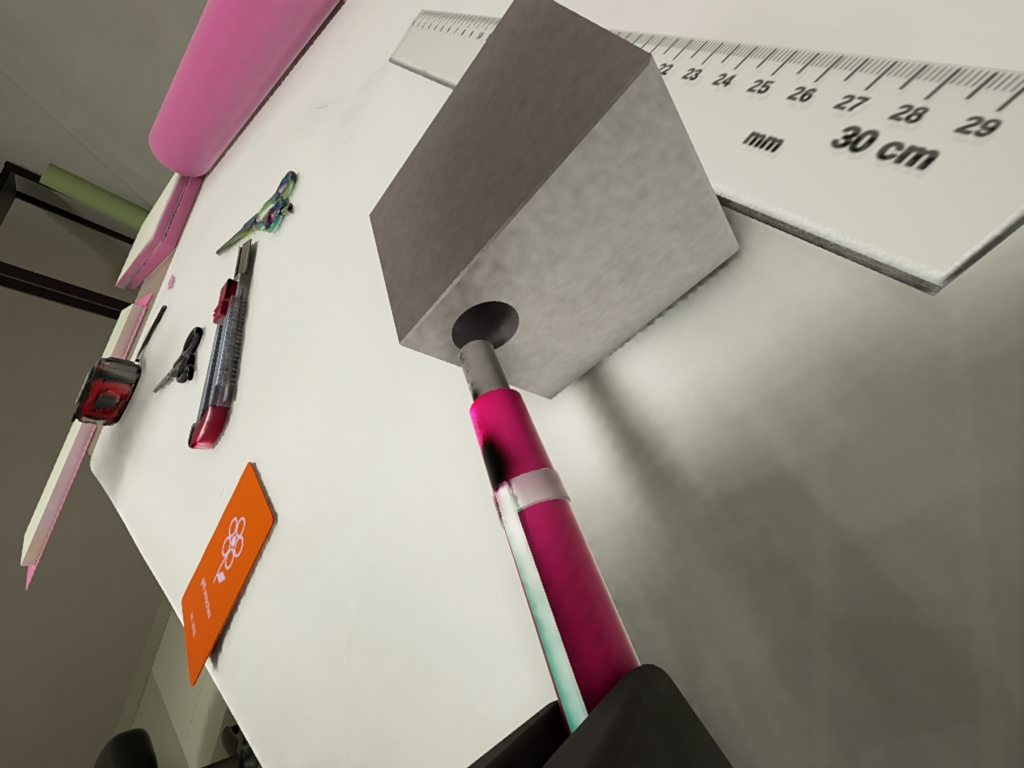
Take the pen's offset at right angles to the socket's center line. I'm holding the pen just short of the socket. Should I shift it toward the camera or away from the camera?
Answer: I should shift it toward the camera.
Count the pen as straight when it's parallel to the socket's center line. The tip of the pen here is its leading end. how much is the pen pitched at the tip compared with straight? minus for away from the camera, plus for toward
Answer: -1.9°
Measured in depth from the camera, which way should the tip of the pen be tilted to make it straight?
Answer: Toward the camera
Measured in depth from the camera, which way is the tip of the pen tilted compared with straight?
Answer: Away from the camera
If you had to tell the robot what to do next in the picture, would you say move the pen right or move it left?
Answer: I'd say move it right.
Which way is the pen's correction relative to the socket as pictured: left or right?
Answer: Right
